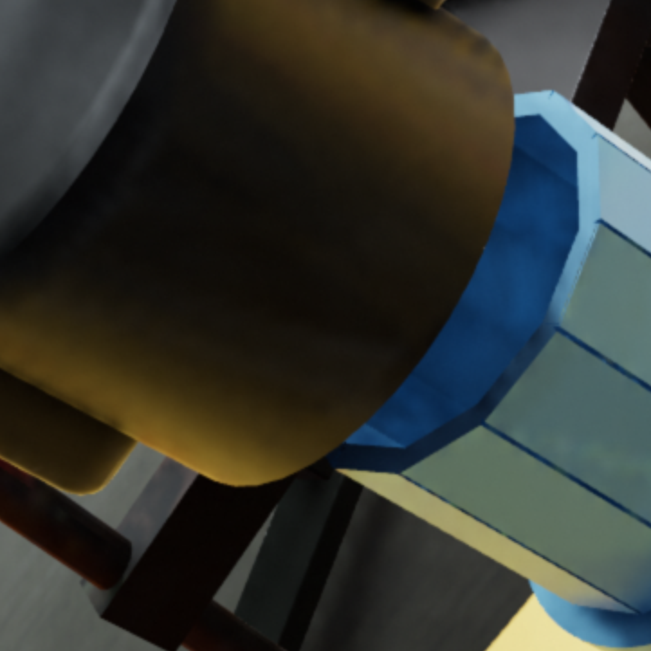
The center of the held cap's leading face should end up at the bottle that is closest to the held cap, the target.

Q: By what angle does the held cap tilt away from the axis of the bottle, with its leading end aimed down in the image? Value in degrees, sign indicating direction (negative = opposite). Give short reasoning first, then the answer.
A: Leading end at (336, 248)
20 mm back along its center line: (118, 114)
If it were straight, that would be at (119, 112)
The difference has a component of 2.2 px down in the image
At about 14.65 px/mm, that's 2.2 / 14.65 = 0.2 mm
Its back end leans asin(0.2 / 20) = 1° that way, so its leading end points up in the image
Final answer: -1

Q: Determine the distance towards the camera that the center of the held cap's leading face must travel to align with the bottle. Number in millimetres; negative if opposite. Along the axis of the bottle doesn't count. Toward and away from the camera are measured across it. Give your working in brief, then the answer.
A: Leading end at (336, 248), bottle at (443, 277)
Gap along the axis ≈ 7.6 mm
Pushed straight on, it lands at (412, 297)
Its miss has a component of 15.2 px farther from the camera
Scale that way ≈ 7.05 px/mm
Offset = 15.2 / 7.05 = 2.2 mm
Final answer: 2.2
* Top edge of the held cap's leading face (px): (473, 30)
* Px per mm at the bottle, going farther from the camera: 7.1
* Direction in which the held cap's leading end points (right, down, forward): [0.73, 0.48, 0.49]
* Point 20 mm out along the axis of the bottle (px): (235, 143)
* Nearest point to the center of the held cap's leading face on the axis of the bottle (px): (366, 227)
